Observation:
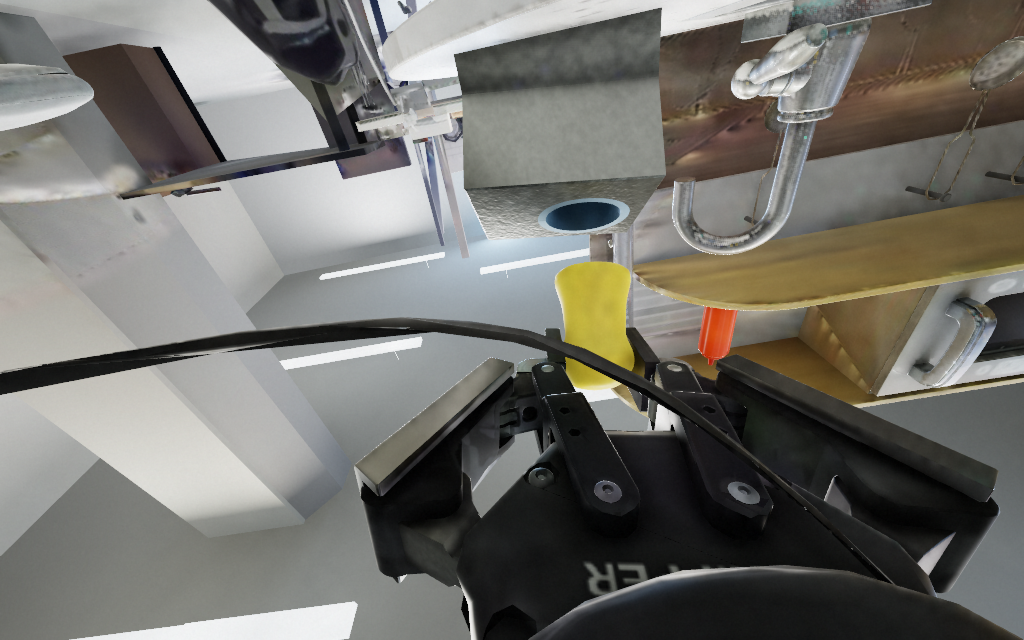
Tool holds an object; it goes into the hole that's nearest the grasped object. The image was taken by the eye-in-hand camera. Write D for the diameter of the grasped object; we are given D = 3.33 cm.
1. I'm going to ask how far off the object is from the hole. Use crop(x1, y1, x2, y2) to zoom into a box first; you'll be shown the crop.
crop(410, 150, 750, 490)
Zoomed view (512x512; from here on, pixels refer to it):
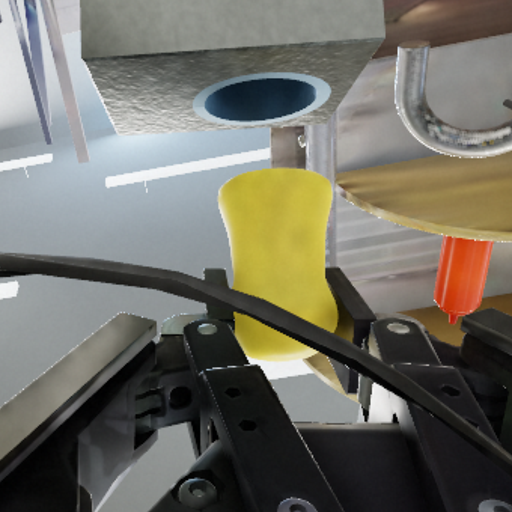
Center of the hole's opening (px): [259, 101]
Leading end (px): [272, 186]
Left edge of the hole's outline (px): [203, 108]
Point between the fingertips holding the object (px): [268, 291]
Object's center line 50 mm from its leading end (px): [280, 354]
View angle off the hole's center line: 69°
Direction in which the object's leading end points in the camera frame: [0.00, -0.98, 0.21]
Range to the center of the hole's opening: 17.2 cm
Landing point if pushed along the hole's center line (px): [268, 101]

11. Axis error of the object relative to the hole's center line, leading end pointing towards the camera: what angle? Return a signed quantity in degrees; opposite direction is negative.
-7

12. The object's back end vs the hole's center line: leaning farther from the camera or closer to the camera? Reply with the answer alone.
Closer

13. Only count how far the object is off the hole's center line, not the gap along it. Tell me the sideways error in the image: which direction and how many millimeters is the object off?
Right, 3 mm

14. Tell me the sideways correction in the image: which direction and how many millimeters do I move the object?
Left, 3 mm

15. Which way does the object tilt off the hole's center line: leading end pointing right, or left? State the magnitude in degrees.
0°
